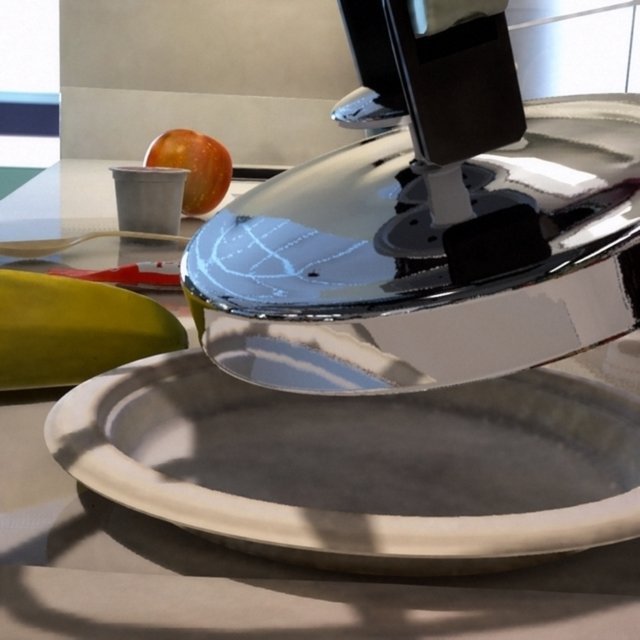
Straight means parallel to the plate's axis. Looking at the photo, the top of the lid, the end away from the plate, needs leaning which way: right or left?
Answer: right

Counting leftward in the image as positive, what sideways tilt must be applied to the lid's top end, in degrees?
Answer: -16°

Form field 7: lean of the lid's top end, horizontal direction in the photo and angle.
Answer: Left, 16°

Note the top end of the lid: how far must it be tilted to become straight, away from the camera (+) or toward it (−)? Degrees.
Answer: 14°

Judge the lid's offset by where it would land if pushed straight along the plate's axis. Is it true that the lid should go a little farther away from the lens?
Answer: No

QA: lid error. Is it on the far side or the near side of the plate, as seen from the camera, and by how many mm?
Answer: Far side, 13.0 mm

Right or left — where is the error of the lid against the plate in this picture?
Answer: Right

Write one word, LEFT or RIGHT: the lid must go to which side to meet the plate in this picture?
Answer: LEFT
